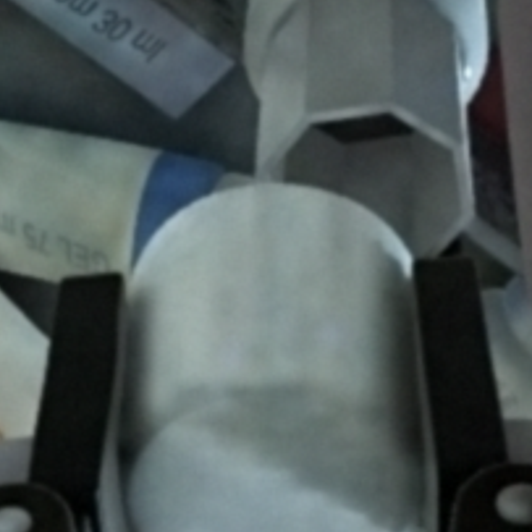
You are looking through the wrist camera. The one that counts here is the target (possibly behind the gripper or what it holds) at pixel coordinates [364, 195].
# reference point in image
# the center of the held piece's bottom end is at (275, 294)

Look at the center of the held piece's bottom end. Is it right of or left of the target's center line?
Left
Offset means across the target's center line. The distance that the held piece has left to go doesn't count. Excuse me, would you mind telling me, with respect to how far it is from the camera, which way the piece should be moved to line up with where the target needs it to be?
Farther from the camera
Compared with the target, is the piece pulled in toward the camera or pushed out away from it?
Pulled in
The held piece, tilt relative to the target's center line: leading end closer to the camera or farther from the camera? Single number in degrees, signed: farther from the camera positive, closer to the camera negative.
-1
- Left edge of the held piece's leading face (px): (132, 291)
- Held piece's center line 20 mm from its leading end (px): (272, 407)
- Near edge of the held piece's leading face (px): (276, 176)
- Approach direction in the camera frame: [0.10, -0.59, 0.80]
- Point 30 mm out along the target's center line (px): (365, 340)
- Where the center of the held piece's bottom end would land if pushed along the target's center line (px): (282, 171)
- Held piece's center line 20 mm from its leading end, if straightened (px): (268, 405)
